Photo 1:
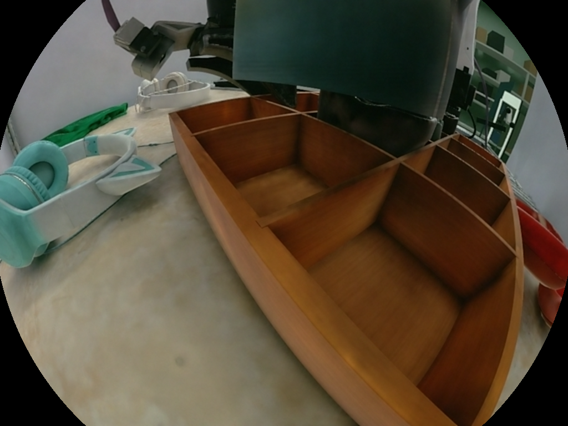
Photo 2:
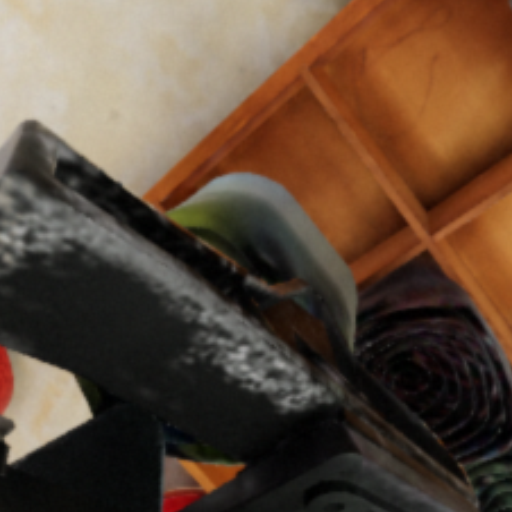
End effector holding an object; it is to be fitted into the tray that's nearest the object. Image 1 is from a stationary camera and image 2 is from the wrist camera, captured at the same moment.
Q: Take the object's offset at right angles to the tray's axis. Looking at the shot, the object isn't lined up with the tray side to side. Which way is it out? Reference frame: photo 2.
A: Left
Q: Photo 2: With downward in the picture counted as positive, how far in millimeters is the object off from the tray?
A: +20.5 mm
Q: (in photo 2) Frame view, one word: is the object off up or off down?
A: down
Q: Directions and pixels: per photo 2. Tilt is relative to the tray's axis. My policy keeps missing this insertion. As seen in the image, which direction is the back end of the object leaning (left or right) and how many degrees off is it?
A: Right, 3 degrees
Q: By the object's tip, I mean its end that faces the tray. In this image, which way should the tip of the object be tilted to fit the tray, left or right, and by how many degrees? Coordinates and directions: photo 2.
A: Right, 3 degrees
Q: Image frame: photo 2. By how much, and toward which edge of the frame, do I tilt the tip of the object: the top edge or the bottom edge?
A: 2° toward the bottom edge
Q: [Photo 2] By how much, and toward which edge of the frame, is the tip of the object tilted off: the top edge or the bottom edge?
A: 2° toward the top edge
